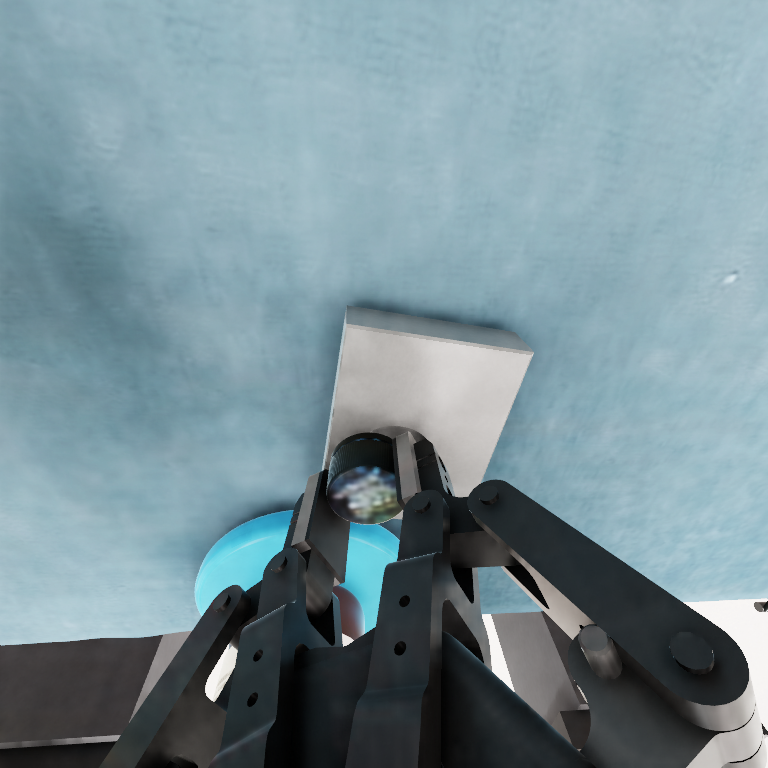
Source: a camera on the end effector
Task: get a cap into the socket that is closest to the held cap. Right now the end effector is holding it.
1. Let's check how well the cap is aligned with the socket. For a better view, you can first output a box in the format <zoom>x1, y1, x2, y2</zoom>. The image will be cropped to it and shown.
<zoom>300, 360, 500, 560</zoom>
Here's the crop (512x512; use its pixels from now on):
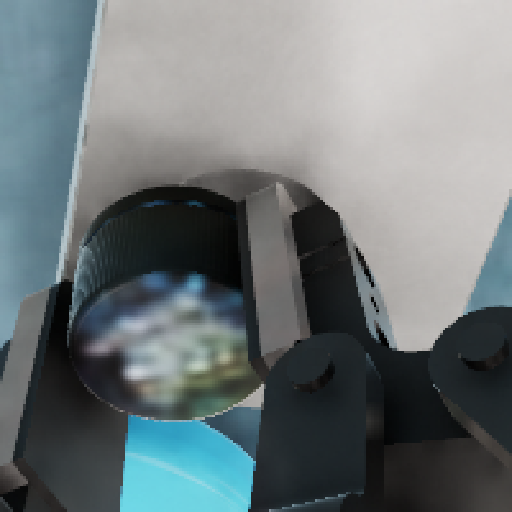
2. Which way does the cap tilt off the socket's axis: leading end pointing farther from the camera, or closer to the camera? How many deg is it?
0°
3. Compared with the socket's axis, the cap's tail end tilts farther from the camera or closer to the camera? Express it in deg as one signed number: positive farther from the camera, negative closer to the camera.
0
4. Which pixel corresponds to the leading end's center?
(175, 262)
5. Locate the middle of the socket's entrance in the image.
(237, 254)
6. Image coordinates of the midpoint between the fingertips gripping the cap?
(181, 309)
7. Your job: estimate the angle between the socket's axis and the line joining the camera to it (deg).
41
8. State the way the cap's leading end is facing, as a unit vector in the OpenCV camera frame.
[-0.06, -0.49, 0.87]
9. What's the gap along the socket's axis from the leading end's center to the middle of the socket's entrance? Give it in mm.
0.5 mm
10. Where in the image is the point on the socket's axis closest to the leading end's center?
(238, 256)
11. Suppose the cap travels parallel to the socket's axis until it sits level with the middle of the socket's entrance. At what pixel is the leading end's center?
(175, 259)
